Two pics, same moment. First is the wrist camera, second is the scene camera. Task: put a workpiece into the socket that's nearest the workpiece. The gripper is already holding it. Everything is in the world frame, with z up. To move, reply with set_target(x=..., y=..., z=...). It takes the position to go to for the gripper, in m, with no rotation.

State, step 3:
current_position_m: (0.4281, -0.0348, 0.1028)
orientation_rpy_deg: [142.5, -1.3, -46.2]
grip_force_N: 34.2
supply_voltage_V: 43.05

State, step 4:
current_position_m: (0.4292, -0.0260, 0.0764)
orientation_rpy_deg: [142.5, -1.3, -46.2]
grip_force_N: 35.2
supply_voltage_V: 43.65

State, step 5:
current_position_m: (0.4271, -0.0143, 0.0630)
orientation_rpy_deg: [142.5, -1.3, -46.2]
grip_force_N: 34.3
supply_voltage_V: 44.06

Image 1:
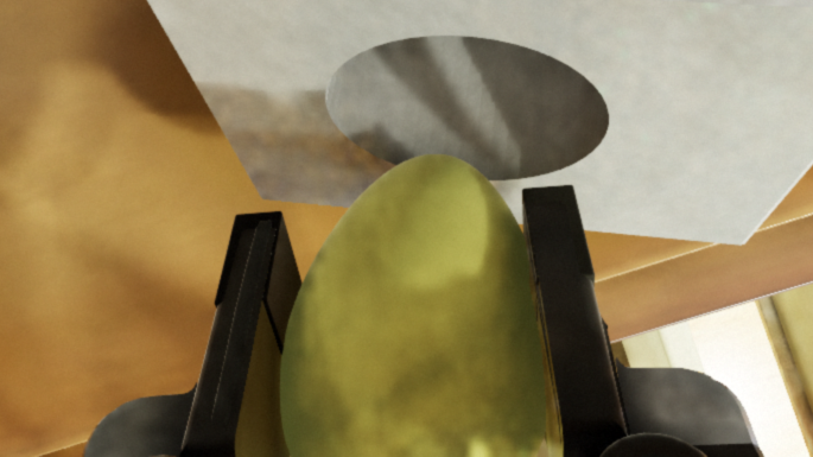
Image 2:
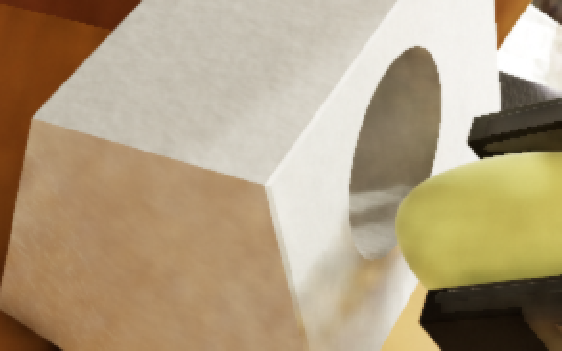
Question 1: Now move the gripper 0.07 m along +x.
set_target(x=0.4971, y=-0.0143, z=0.0630)
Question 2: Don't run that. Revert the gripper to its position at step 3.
set_target(x=0.4281, y=-0.0348, z=0.1028)
